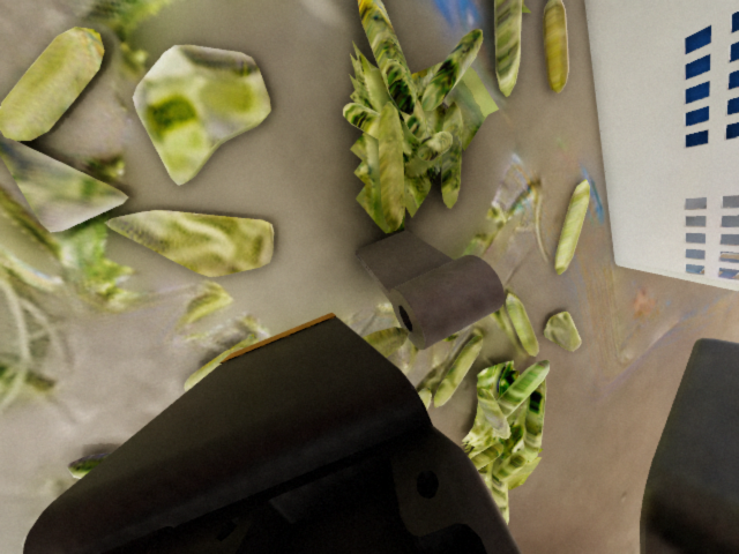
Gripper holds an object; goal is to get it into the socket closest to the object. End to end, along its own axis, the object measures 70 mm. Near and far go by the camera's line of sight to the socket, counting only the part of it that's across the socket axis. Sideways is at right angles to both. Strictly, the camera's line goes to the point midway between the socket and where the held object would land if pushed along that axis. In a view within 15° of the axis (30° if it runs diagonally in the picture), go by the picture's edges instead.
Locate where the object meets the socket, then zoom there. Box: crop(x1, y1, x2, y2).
crop(340, 270, 460, 390)
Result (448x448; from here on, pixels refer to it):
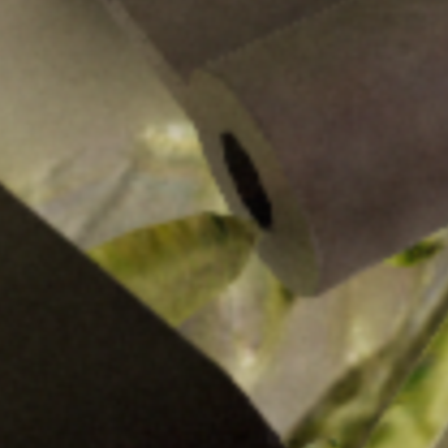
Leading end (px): [258, 226]
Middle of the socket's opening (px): [246, 182]
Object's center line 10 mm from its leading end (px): [184, 262]
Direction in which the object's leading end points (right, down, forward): [0.91, -0.40, 0.12]
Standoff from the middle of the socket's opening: 1 mm
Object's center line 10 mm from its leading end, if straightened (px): [186, 263]
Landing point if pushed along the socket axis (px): [266, 222]
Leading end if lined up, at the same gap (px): [238, 186]

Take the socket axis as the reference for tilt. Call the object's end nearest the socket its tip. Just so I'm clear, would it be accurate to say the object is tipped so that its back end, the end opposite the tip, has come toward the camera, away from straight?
No

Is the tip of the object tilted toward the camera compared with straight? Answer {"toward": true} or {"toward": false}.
{"toward": true}
